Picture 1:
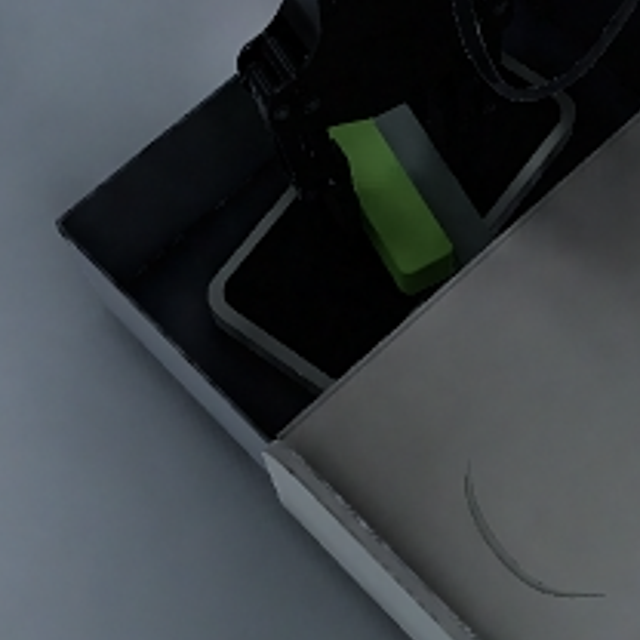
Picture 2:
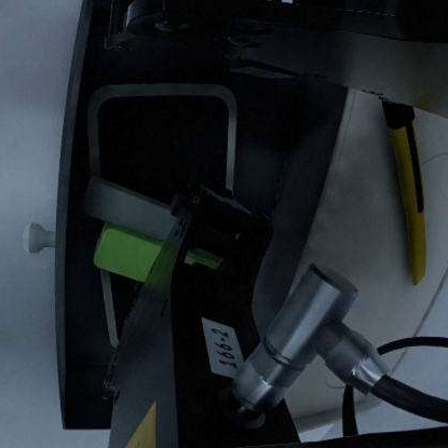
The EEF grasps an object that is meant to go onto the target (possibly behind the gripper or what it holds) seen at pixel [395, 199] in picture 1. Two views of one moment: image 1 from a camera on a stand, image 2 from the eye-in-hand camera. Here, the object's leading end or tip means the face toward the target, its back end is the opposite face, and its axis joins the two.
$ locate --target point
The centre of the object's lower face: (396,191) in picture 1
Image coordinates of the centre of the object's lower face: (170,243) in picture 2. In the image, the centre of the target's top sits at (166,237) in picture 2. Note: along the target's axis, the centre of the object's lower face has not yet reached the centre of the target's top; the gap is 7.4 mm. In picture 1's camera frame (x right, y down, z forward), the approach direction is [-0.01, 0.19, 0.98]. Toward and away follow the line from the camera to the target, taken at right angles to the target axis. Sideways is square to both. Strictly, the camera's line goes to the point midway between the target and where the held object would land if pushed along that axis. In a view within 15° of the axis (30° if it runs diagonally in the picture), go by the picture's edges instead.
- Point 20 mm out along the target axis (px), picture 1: (396,170)
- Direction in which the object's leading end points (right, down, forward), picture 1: [0.05, 0.27, 0.96]
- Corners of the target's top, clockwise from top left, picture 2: (85,86), (239,85), (221,337), (111,354)
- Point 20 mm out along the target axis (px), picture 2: (174,254)
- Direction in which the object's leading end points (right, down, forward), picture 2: [-0.15, -0.40, 0.90]
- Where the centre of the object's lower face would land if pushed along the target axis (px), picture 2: (167,238)
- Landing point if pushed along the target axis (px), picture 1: (396,201)

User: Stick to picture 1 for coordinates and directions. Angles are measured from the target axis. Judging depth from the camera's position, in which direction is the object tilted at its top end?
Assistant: Away from the camera's position

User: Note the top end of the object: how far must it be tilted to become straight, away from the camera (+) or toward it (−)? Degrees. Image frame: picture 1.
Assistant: -4°

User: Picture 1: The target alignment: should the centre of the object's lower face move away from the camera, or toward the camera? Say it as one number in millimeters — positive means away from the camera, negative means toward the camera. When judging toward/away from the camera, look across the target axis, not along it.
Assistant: 1

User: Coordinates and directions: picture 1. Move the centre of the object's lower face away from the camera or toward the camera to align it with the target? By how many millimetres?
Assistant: 1 mm away

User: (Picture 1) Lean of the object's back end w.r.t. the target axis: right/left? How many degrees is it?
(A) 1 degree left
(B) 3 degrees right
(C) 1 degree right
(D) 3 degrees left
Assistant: D

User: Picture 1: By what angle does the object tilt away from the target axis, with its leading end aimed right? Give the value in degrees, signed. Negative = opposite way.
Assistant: 3

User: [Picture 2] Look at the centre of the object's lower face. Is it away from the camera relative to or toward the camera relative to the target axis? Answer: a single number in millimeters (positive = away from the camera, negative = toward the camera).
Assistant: 1
